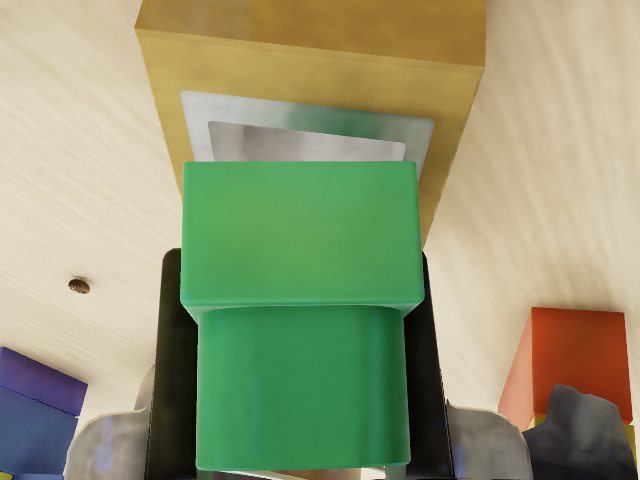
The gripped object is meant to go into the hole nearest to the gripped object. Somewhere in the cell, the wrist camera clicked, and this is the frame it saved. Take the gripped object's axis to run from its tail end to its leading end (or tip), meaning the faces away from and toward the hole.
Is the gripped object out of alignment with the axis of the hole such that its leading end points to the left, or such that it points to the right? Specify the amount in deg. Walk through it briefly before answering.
Leading end at (295, 225)
30 mm back along its center line: (298, 402)
If it were straight, that would be at (269, 393)
The difference has a component of 30.3 px to the right
At about 6.29 px/mm, that's 30.3 / 6.29 = 4.8 mm
Its tail end leans asin(4.8 / 30) = 9° that way, so its leading end points to the left
Answer: left, 9°

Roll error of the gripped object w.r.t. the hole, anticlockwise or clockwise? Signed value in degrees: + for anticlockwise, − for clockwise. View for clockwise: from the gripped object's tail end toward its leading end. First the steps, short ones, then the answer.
Across its leading end, its midline runs from (205, 225) to (384, 224)
Matched to the hole, that would run from (205, 226) to (384, 223)
So it's rolled about 2° clockwise
Answer: -2

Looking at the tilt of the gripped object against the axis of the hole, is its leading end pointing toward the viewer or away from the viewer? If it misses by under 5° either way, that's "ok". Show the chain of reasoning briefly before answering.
If it were straight, the gripped object would be seen about 61° from end-on
It's seen about 74° from end-on
Its tail end leans 74 - 61 = 13° away from the viewer, so its leading end points toward the viewer
Answer: toward

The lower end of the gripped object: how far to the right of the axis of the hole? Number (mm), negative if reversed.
-1.6

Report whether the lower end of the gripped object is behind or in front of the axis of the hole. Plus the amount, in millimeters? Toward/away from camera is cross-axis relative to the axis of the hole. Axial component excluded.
in front, 19.5 mm

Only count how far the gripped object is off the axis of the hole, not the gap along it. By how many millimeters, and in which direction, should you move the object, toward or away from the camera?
19.5 mm away from the camera

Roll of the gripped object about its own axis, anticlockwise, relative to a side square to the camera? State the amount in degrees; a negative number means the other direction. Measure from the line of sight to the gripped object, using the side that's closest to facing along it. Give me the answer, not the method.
-2
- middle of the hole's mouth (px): (304, 226)
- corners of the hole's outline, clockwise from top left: (206, 120), (406, 143), (370, 298), (235, 282)
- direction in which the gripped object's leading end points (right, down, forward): [-0.02, -0.97, 0.25]
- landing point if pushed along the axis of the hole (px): (303, 174)
